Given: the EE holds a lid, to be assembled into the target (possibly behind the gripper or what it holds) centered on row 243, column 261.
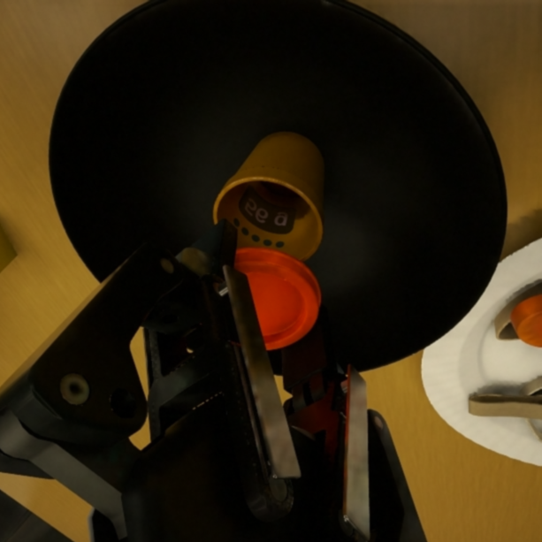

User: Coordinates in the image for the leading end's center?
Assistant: [256, 297]
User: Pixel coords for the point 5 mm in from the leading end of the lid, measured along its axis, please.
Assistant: [255, 306]
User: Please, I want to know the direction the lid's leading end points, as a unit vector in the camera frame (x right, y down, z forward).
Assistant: [0.01, -0.69, 0.73]
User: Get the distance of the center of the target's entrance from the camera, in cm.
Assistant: 17.5 cm
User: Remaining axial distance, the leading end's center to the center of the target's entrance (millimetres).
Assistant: 12 mm
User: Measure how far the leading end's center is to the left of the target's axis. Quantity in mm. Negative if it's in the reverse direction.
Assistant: -5
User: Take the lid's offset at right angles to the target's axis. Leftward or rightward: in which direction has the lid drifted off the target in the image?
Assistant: Rightward
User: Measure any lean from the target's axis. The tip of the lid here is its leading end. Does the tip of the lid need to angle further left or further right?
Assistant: Further right
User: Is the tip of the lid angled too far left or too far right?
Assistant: Too far left
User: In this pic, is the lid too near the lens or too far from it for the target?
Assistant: Too far
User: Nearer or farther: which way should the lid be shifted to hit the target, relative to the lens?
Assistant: Nearer
